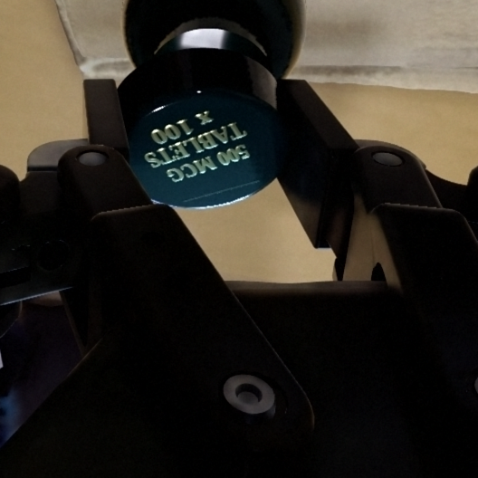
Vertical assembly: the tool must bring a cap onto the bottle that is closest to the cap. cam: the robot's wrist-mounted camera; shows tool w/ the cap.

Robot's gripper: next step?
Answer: Swing the cap's tail end 8° to the left and 7° nearer to the camera, pivoting on its leading end. Shift the cap 3.1 mm to the right and 1.0 mm nearer to the camera. Then guide it straight on.
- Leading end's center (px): (194, 110)
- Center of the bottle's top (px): (209, 82)
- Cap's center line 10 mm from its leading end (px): (199, 142)
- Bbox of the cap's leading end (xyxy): [110, 46, 281, 166]
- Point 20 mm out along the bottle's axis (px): (207, 134)
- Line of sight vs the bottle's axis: 36°
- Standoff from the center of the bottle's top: 10.3 mm
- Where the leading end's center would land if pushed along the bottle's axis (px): (196, 84)
